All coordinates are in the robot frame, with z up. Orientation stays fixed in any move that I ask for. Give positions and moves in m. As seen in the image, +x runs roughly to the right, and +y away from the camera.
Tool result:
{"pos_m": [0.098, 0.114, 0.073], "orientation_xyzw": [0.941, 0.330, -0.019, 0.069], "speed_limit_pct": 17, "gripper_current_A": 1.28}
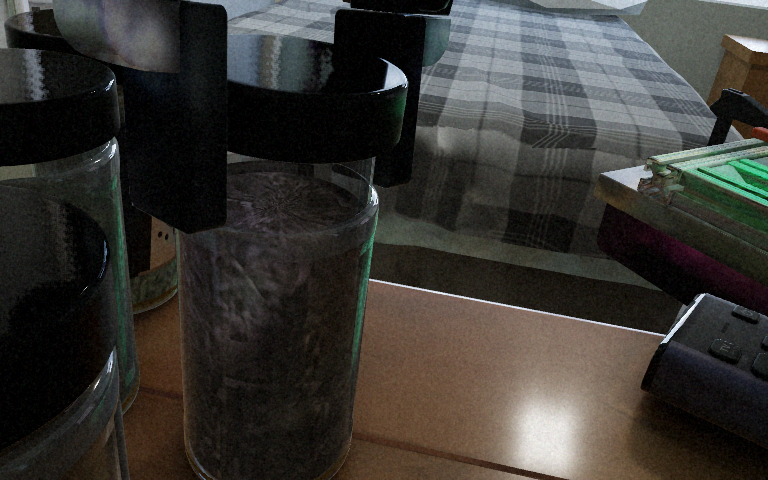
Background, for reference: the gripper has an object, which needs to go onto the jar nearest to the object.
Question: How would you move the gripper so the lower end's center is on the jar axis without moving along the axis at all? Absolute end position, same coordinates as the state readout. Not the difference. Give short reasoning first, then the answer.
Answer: Now at [0.098, 0.114, 0.073]
Move by [-0.002, 0.001, 0.000]
x: 0.098 - 0.002 = 0.096
y: 0.114 + 0.001 = 0.115
z: 0.073 + 0.000 = 0.073
Answer: [0.096, 0.115, 0.073]
